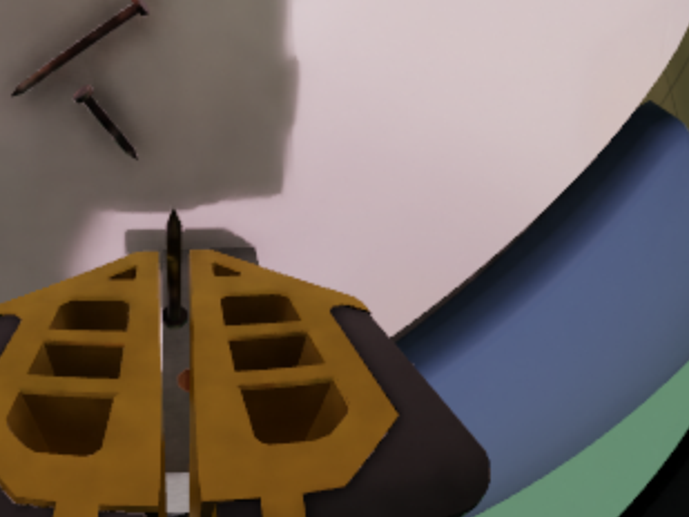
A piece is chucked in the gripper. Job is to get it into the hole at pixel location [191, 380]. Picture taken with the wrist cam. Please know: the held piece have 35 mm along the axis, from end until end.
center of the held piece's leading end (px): (174, 318)
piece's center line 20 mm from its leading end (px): (174, 263)
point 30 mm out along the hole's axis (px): (194, 303)
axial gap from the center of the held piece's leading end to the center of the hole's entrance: 20.9 mm
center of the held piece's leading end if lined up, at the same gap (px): (193, 330)
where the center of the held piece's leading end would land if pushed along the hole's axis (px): (174, 369)
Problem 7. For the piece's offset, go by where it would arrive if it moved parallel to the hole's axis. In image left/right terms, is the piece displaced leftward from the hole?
Yes
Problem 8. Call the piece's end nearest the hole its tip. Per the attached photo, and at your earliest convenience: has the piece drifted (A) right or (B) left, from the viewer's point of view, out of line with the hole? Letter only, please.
B
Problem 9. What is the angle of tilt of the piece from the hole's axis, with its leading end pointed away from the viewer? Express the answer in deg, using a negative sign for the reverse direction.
7
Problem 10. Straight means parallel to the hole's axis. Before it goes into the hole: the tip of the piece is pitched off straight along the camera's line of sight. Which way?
Away from the lens
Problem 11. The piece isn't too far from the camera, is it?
Yes, it is.
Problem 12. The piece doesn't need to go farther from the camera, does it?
No, it doesn't.
